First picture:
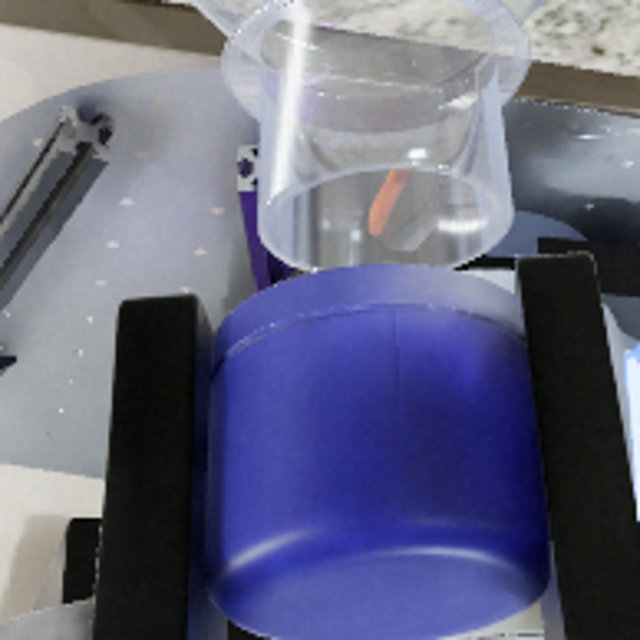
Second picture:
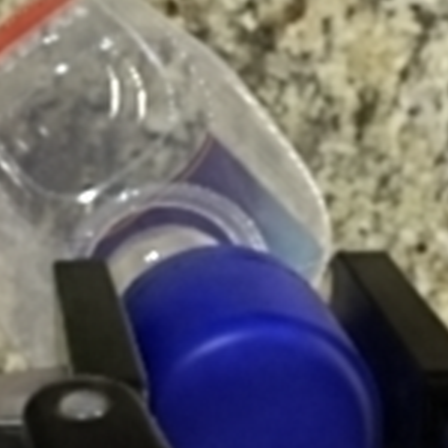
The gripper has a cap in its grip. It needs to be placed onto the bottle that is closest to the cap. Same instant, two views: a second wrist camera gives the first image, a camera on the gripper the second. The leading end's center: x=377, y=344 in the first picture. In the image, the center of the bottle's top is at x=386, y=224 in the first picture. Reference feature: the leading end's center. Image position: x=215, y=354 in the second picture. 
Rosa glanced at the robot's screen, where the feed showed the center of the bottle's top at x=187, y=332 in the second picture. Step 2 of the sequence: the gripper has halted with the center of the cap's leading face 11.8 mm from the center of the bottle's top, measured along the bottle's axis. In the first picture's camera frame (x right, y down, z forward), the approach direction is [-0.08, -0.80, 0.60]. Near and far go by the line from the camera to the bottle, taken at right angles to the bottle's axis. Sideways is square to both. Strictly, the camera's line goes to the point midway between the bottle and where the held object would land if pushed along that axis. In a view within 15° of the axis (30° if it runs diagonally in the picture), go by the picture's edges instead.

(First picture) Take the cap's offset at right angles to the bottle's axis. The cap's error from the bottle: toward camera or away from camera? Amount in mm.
Away from camera, 1.4 mm.
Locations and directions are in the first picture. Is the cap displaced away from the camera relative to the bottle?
Yes
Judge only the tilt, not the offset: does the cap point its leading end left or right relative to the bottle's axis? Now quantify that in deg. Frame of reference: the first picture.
1 degree right
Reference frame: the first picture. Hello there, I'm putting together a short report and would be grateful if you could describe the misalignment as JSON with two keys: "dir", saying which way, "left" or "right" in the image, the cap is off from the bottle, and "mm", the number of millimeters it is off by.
{"dir": "left", "mm": 1.5}
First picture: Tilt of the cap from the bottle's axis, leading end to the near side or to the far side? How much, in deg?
4 degrees to the far side
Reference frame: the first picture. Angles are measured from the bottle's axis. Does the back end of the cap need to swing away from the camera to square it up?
Yes
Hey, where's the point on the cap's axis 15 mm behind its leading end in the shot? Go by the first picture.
x=382, y=502
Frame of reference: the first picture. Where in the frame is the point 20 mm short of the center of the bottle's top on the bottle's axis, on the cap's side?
x=397, y=423
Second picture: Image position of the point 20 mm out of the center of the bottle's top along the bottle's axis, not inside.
x=216, y=390
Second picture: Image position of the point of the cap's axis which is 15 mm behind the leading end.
x=242, y=410
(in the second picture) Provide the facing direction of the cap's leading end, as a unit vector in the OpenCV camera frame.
[-0.05, -0.22, 0.97]
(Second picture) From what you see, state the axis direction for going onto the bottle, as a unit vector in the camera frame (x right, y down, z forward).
[-0.04, -0.15, 0.99]
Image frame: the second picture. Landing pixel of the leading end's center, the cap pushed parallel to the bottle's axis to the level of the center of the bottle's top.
x=198, y=322
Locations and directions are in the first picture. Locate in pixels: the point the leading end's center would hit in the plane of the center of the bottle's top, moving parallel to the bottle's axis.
x=371, y=231
